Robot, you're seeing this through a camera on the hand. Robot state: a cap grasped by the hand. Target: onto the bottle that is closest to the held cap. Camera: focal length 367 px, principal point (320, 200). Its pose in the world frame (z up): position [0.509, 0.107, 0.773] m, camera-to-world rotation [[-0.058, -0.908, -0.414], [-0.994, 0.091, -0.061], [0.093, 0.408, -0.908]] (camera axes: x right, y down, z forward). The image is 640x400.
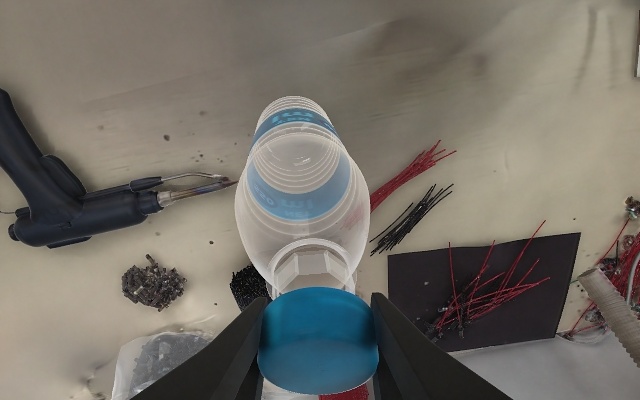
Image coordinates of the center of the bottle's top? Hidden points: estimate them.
(314, 304)
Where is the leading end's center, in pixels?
(317, 321)
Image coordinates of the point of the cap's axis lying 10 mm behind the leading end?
(318, 353)
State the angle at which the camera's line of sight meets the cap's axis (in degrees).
56.1
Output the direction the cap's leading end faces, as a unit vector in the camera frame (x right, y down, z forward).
[-0.01, -0.61, 0.79]
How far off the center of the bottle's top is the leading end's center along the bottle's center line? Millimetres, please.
6.8 mm
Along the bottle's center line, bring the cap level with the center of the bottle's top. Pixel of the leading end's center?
(316, 306)
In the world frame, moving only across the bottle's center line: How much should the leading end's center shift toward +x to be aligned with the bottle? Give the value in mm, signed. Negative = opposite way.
+0.7
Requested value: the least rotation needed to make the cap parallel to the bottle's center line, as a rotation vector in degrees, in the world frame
[6, 13, 0]
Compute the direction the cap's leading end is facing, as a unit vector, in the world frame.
[0.23, -0.10, -0.97]
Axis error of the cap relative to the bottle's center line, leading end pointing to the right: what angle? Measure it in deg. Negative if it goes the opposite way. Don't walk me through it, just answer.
+6.0
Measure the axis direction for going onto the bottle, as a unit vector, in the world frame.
[0.00, 0.00, -1.00]
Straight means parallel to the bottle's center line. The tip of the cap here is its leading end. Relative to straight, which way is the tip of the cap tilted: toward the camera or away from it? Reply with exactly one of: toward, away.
toward
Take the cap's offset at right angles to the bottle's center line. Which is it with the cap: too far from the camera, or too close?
Too far from the camera, 0.7 mm.
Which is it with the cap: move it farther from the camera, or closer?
Move it closer to the camera, 0.7 mm.
